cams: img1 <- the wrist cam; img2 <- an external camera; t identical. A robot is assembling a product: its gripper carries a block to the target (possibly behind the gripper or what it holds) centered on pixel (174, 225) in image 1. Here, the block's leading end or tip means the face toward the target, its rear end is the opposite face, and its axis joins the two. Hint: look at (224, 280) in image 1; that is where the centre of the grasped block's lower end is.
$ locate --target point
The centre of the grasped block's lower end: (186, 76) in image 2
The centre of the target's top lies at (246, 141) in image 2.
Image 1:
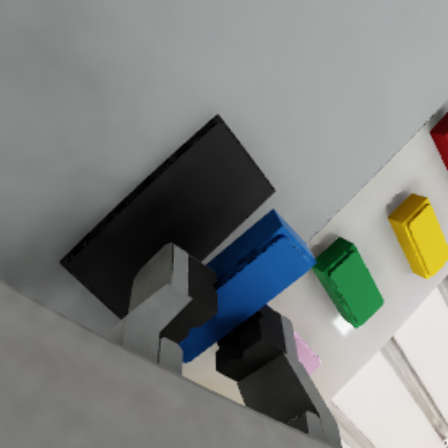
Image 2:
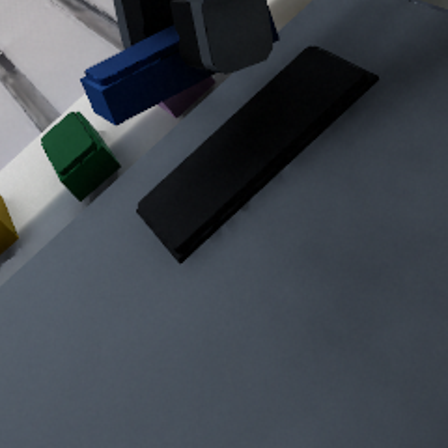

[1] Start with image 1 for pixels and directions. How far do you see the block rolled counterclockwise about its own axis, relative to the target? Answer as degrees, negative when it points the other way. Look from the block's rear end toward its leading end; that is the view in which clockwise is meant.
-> 6
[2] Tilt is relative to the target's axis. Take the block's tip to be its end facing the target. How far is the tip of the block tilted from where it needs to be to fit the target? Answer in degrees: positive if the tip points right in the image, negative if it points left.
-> +12°
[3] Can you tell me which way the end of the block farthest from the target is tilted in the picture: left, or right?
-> Left
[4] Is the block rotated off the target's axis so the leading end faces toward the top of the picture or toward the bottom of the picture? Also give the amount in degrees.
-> Up, 13°
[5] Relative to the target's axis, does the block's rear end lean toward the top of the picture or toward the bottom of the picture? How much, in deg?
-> Down, 13°
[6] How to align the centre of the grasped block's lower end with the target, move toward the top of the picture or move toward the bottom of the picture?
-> Up
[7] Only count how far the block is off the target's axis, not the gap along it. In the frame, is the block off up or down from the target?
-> down
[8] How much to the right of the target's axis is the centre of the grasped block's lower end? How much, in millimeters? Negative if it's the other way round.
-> 9.3
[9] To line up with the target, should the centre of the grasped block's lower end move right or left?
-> Left
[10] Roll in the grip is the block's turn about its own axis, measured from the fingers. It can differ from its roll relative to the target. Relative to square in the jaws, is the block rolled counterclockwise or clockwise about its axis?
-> Clockwise
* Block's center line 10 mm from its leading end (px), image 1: (230, 301)
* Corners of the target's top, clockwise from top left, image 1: (64, 264), (220, 118), (275, 192), (133, 328)
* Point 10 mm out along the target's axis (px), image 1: (185, 234)
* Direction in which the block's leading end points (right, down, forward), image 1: [-0.15, -0.55, 0.82]
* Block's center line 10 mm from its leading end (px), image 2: (173, 40)
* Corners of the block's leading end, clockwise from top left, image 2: (93, 112), (250, 31), (280, 39), (116, 126)
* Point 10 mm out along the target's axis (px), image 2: (223, 113)
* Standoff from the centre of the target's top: 16.6 mm
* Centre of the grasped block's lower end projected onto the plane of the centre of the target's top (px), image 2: (223, 120)
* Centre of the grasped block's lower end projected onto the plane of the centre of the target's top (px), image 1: (204, 262)
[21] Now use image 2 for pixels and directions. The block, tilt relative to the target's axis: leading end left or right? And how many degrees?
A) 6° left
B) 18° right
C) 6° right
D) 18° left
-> D
